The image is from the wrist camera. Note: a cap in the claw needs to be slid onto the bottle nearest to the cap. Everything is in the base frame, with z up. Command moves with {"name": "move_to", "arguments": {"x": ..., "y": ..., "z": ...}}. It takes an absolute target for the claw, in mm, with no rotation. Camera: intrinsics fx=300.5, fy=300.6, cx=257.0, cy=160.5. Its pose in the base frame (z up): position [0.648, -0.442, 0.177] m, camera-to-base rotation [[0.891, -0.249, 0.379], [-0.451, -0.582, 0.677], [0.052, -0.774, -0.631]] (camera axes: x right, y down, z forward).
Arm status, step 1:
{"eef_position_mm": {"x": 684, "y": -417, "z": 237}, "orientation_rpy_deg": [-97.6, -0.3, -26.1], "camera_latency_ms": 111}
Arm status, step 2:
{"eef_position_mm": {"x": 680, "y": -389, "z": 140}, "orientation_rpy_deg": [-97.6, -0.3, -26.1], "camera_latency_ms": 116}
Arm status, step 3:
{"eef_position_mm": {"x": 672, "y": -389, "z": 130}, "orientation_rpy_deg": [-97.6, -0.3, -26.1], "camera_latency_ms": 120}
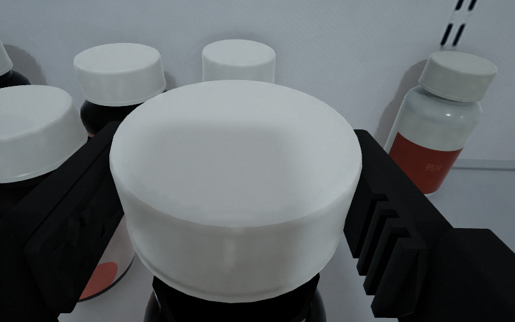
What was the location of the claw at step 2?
{"x": 680, "y": -389, "z": 140}
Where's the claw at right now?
{"x": 672, "y": -389, "z": 130}
